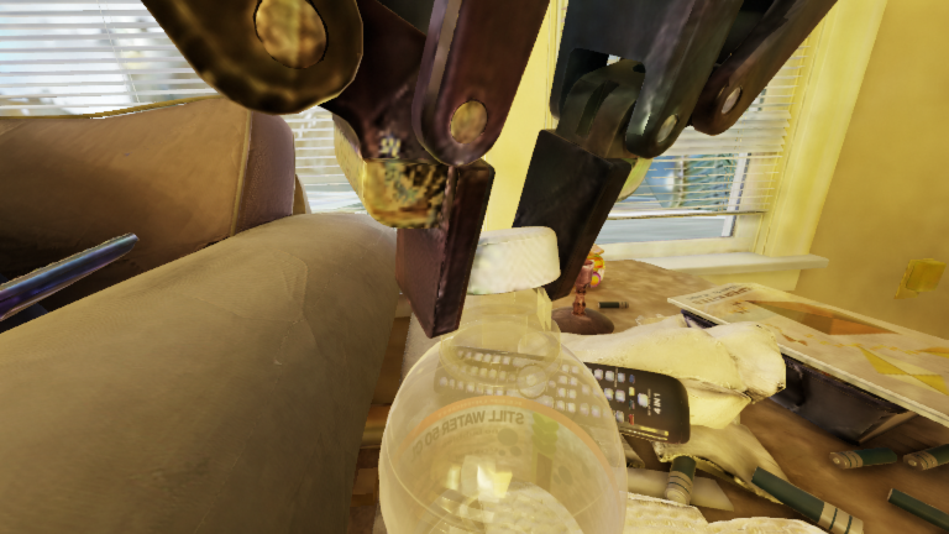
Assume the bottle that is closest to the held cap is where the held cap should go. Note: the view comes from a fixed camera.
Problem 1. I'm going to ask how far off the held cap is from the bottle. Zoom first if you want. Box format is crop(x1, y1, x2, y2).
crop(400, 210, 590, 400)
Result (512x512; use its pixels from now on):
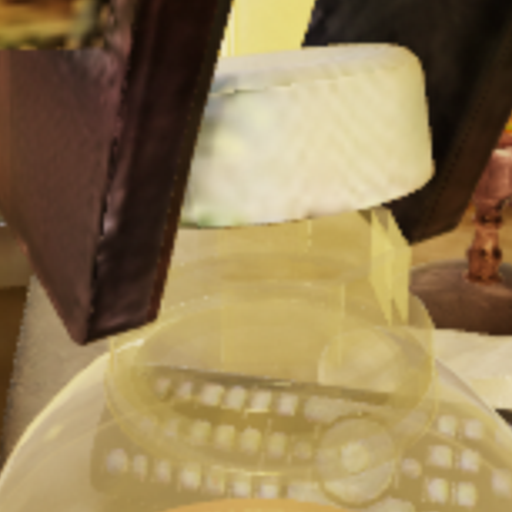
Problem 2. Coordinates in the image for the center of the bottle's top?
(271, 230)
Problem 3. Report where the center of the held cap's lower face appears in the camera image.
(262, 186)
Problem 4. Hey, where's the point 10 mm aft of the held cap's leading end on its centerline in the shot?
(249, 73)
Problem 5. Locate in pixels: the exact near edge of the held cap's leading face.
(257, 227)
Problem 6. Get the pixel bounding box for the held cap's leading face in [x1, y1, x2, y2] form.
[95, 153, 433, 230]
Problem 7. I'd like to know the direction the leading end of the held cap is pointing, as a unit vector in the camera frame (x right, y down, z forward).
[0.12, 0.98, 0.16]
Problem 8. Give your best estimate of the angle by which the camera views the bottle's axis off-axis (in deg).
66.9
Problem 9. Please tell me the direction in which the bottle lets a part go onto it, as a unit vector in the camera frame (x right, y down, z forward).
[0.02, 0.95, 0.31]
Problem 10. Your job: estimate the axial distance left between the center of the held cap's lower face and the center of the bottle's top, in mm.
3.6
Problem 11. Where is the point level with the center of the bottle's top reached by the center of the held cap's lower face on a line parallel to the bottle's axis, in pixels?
(261, 224)
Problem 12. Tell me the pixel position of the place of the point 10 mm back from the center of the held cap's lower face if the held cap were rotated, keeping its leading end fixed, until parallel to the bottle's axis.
(262, 75)
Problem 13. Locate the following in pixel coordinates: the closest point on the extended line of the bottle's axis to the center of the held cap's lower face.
(271, 192)
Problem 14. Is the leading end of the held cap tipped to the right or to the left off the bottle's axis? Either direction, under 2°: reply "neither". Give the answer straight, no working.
right
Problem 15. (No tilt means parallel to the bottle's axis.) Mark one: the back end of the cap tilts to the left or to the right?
left
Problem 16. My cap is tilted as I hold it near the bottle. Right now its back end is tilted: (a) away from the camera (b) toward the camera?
a
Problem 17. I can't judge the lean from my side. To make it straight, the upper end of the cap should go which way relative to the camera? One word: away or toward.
toward
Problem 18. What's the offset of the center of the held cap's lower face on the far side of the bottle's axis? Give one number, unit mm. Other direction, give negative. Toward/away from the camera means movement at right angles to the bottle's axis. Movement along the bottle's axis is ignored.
1.5
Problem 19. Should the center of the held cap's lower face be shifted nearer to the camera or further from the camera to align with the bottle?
nearer
